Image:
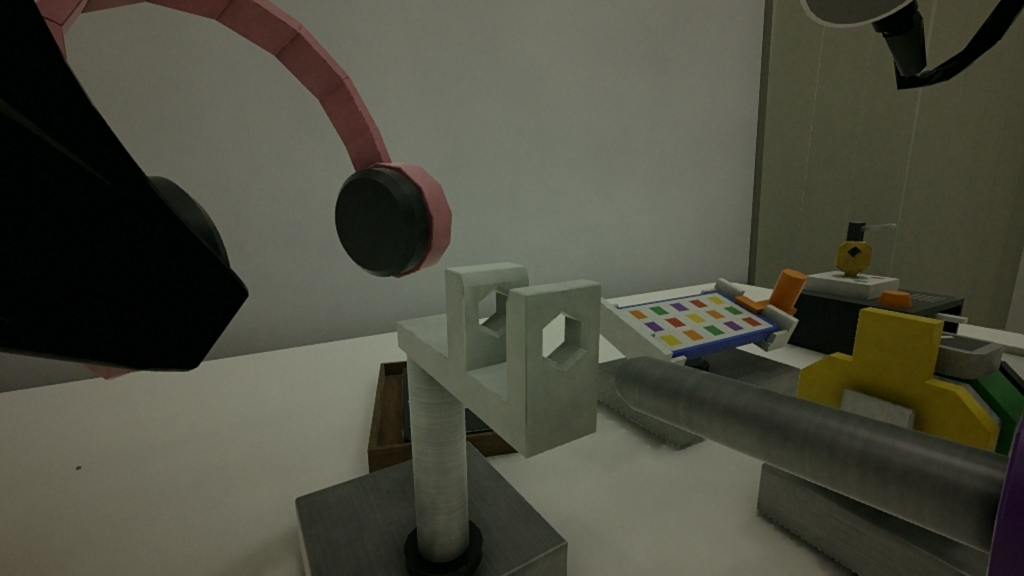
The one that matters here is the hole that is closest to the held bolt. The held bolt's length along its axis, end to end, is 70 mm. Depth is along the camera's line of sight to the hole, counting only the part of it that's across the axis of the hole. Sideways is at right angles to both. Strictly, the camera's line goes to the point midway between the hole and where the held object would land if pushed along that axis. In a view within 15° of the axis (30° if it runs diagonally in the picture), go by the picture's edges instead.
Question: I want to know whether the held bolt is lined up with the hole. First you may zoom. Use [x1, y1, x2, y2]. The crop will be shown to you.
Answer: [410, 160, 820, 570]
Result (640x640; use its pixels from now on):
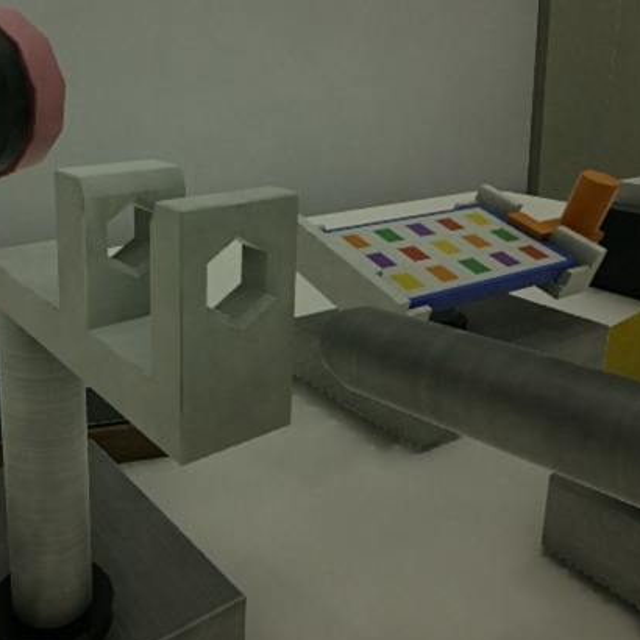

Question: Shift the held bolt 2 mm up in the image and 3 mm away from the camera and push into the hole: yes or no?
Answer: No. Tilt the held bolt's rear end 4° down in the image and 3° towards the camera, pivoting on its leading end. Then make that move, and guide it straight in.

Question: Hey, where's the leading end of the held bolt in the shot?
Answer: (337, 338)

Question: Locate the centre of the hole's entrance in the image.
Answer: (242, 281)

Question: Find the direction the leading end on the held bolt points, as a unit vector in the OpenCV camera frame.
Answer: [-0.60, -0.12, 0.79]

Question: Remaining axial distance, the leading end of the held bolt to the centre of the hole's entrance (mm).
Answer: 18 mm

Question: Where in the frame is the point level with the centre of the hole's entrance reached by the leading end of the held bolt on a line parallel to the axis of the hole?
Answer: (220, 286)
